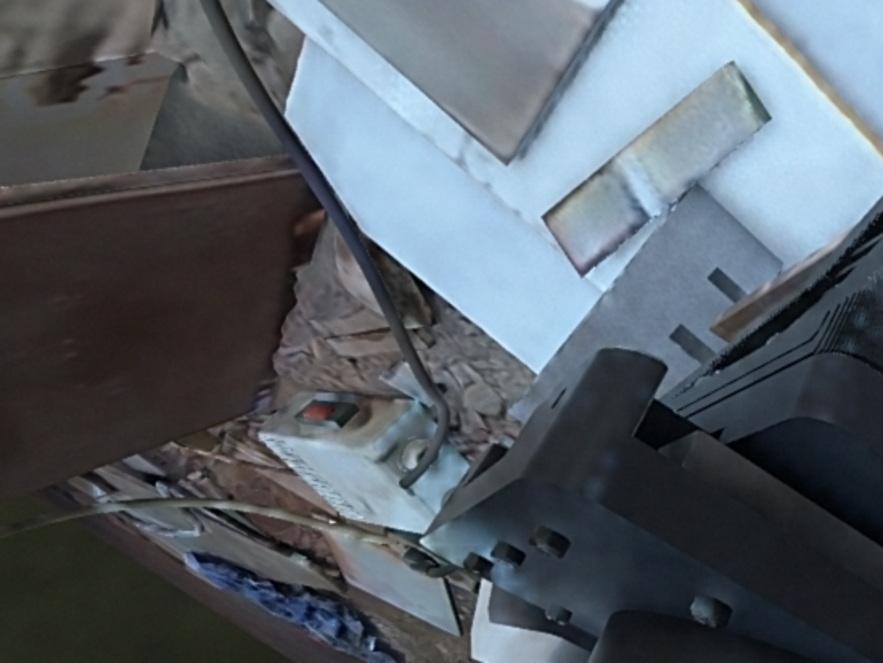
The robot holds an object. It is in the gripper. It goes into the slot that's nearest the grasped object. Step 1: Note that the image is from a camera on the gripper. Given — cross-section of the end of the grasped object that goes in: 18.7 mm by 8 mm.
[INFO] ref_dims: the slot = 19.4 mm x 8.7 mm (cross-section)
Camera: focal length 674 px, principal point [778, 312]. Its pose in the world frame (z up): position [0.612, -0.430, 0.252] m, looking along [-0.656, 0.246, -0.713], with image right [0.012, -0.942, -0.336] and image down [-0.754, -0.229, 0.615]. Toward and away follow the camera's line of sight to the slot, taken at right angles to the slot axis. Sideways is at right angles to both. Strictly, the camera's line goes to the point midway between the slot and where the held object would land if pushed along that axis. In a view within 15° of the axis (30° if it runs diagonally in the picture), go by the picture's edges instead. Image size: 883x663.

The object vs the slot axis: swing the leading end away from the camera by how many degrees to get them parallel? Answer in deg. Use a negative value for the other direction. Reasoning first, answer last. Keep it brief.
If it were straight, the object would be seen about 45° from end-on
It's seen about 33° from end-on
Its rear end leans 45 - 33 = 12° closer to the camera, so its leading end points farther from the camera
Answer: -12

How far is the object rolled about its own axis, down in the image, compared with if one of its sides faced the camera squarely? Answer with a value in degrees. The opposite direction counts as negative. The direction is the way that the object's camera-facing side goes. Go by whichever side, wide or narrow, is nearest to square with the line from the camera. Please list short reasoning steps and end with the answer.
Across its leading end, its midline runs from [712, 320] to [758, 351]
Square to the camera, that would run from [721, 311] to [750, 361]
So it's rolled about 30° down in the image
Answer: 30

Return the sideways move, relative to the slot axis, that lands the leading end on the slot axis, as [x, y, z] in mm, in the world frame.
[2.7, 3.1, -4.1]

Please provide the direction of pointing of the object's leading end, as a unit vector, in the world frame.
[-0.76, 0.62, -0.21]

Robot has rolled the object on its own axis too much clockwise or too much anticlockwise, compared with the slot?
anticlockwise

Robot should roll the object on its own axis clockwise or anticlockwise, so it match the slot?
clockwise

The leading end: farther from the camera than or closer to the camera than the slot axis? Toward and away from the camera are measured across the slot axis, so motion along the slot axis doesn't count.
Closer

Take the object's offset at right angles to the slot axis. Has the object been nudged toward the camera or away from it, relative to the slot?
Toward it

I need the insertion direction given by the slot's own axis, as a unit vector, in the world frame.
[-0.76, 0.65, 0.00]

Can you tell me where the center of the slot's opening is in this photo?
[694, 347]

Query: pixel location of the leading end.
[736, 336]

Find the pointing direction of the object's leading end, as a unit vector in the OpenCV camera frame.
[-0.52, 0.30, 0.80]

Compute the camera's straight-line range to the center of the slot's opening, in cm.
23.9 cm

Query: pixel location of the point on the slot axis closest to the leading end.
[731, 320]

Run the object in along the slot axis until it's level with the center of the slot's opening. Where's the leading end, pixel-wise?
[697, 362]
